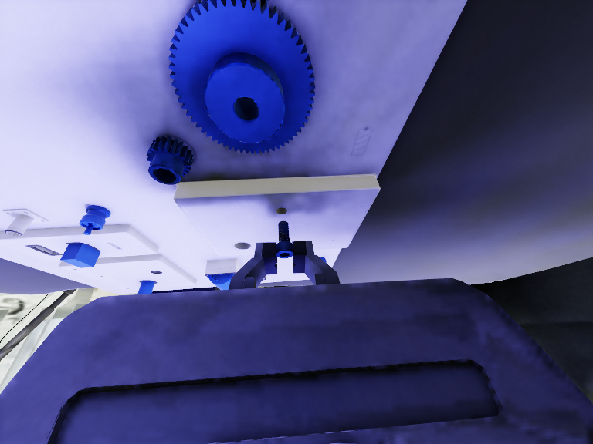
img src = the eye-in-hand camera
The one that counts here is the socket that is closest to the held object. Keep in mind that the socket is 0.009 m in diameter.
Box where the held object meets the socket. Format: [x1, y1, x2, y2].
[240, 170, 340, 270]
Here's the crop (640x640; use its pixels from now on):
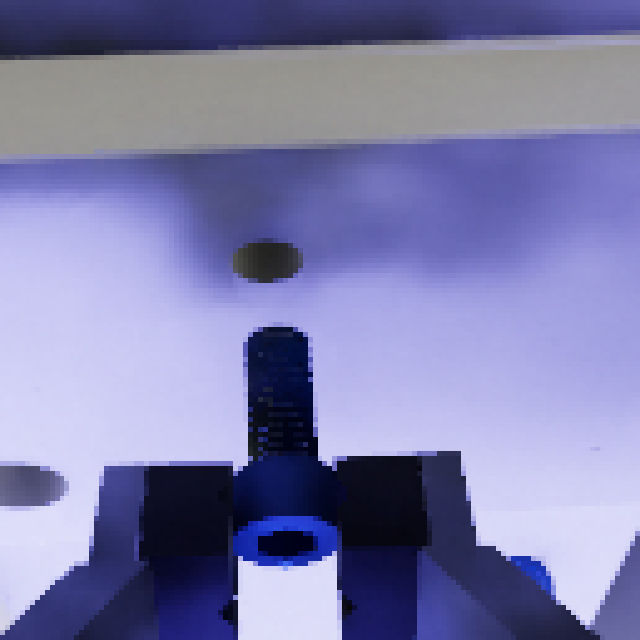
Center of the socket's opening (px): [267, 262]
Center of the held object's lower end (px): [276, 341]
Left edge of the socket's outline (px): [231, 264]
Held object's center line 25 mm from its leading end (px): [284, 519]
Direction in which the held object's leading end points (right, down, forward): [-0.07, -0.81, 0.58]
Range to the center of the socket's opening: 16.3 cm
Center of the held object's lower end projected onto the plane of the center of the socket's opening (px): [273, 282]

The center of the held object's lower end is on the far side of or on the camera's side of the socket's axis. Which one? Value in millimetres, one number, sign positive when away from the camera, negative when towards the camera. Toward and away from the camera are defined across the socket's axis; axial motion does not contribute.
4.4

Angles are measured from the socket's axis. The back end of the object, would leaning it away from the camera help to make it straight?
Yes
